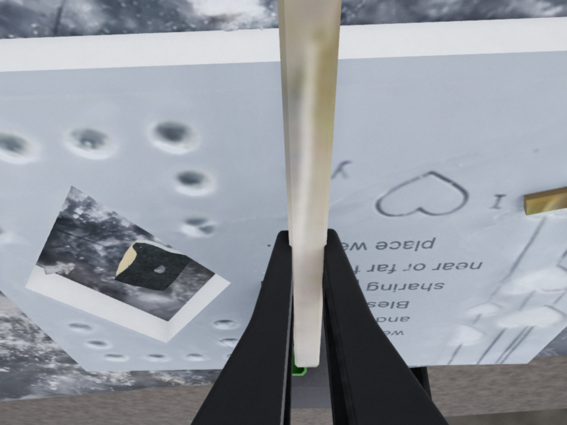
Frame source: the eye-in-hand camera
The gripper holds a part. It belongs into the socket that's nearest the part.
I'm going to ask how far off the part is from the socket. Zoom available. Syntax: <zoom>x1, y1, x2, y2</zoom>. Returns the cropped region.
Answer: <zoom>250, 305, 370, 425</zoom>
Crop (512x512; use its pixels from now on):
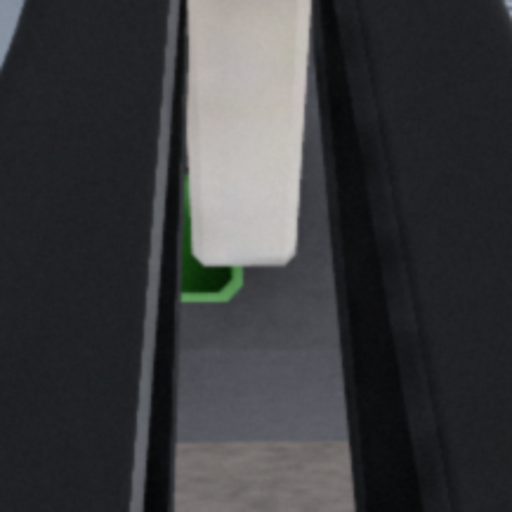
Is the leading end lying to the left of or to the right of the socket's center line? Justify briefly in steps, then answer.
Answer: Leading end at [243, 221], socket at [168, 236]
Gap along the axis ≈ 12.3 mm
Pushed straight in, it lands at [242, 266]
Its miss has a component of 72.9 px to the right
Scale that way ≈ 10.48 px/mm
Offset = 72.9 / 10.48 = 7.0 mm
So: Right
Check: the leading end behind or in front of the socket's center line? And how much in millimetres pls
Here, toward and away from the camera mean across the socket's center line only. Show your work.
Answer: Leading end at [243, 221], socket at [168, 236]
Gap along the axis ≈ 12.3 mm
Pushed straight in, it lands at [242, 266]
Its miss has a component of 30.4 px toward the viewer
Scale that way ≈ 10.34 px/mm
Offset = 30.4 / 10.34 = 2.9 mm
So: 2.9 mm in front
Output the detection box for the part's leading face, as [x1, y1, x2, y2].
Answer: [192, 178, 295, 265]
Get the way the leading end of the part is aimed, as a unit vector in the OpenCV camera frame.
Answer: [0.03, 0.58, 0.81]
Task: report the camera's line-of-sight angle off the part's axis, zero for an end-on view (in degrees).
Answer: 20
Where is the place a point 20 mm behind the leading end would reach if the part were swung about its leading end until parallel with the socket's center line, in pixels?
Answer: [245, 138]
